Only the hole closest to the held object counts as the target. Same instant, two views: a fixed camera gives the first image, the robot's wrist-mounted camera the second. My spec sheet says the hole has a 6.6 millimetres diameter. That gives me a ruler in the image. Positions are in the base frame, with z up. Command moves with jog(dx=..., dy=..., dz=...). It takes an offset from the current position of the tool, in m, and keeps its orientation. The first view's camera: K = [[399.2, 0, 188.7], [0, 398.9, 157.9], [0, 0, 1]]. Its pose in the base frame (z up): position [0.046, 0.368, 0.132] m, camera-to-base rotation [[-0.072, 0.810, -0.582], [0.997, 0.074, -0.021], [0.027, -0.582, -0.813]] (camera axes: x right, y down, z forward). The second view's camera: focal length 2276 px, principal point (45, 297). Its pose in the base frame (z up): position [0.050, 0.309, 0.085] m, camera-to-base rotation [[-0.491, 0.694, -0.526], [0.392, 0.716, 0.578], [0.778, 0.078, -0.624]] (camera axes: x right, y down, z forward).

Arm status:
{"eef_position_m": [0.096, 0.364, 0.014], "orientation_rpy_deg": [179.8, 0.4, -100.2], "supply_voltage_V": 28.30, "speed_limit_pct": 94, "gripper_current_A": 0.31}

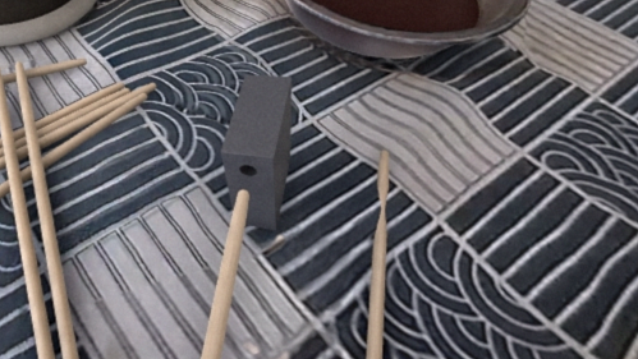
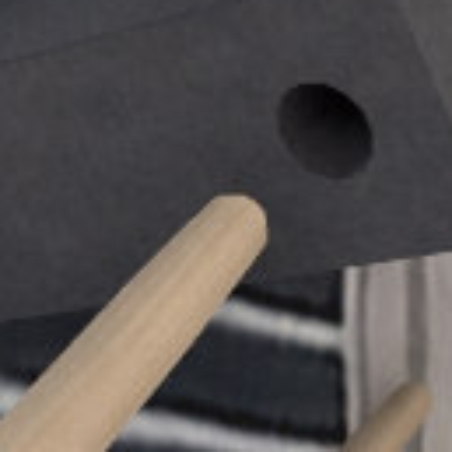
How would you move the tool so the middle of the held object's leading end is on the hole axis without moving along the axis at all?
jog(dx=0.000, dy=-0.001, dz=0.000)
